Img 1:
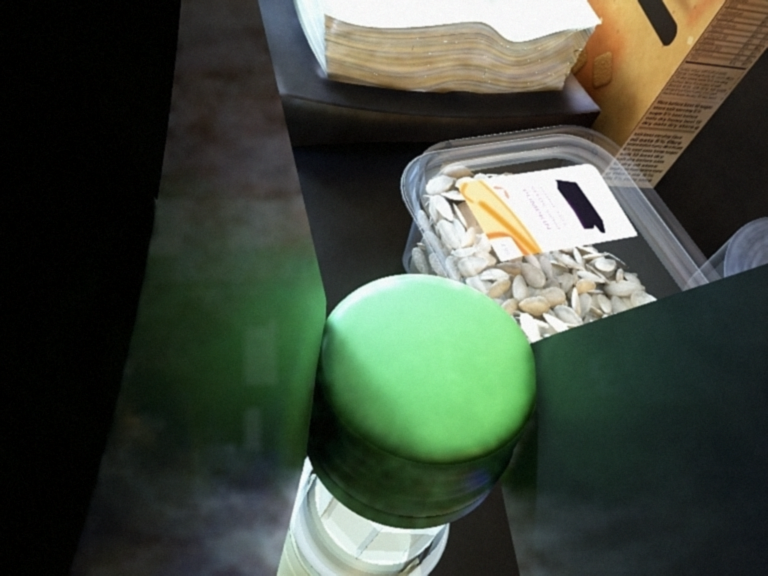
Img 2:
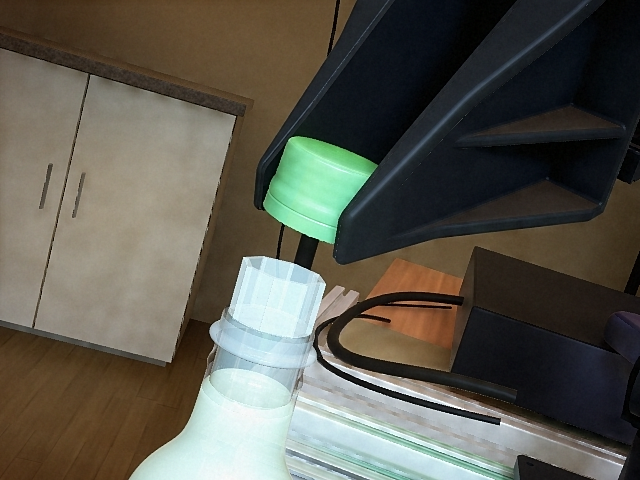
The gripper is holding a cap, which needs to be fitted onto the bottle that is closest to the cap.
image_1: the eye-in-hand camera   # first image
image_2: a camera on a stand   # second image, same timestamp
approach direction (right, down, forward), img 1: [-0.27, 0.57, 0.78]
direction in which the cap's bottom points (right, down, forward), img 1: [-0.14, 0.61, 0.78]
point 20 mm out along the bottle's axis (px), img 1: (452, 401)
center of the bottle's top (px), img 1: (404, 464)
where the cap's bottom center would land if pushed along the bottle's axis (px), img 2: (299, 276)

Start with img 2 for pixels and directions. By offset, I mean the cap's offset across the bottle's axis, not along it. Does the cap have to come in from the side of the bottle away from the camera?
No

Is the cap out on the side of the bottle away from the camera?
No
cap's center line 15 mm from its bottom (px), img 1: (427, 366)
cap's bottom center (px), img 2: (315, 222)

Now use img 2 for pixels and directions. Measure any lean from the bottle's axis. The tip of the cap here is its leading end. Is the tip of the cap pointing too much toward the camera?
No
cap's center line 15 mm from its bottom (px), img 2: (338, 162)
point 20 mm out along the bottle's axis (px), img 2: (307, 189)
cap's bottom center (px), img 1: (405, 429)
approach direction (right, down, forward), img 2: [-0.28, 0.94, 0.18]

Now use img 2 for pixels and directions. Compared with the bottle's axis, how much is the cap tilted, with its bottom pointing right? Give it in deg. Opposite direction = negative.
-5

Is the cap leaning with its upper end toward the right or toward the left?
Its upper end is leaning toward the right.
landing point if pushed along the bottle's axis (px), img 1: (377, 469)
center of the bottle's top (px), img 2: (284, 270)
